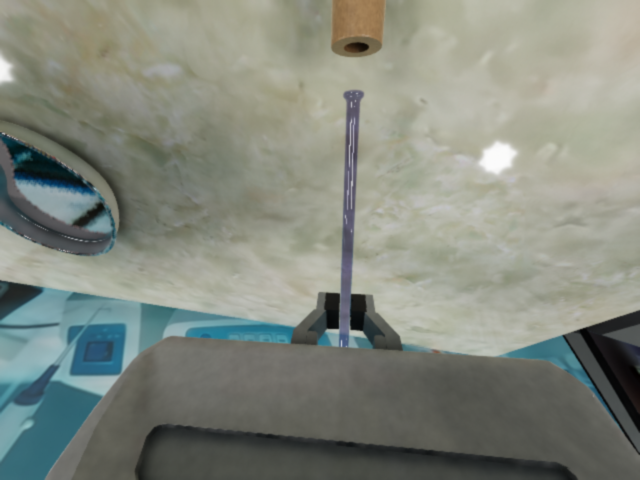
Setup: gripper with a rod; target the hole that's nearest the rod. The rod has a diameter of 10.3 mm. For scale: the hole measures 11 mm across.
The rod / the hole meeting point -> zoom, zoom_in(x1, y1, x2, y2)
zoom_in(250, 10, 430, 190)
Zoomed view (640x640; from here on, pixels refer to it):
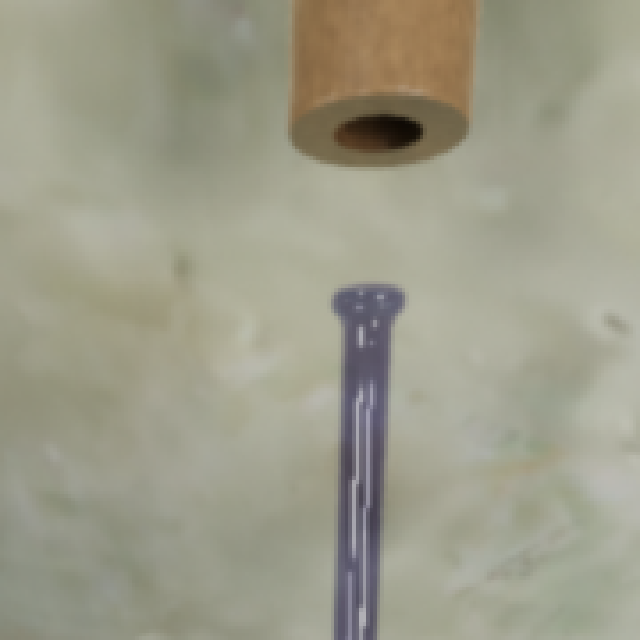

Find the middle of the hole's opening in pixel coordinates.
x=378, y=134

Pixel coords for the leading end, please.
x=369, y=287

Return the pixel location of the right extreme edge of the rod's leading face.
x=407, y=286

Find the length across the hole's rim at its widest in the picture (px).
90 px

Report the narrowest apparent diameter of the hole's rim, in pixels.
37 px

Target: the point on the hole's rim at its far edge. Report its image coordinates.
x=377, y=152

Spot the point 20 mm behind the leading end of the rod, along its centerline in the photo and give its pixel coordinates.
x=362, y=449

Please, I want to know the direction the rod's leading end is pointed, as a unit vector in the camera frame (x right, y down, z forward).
[0.00, -0.94, -0.35]

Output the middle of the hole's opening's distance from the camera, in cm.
13.6 cm

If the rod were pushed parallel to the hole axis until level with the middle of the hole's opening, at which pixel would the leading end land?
x=375, y=149

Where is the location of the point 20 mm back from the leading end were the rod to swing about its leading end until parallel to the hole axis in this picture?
x=361, y=449

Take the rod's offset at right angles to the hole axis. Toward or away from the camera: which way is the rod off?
Away from the camera
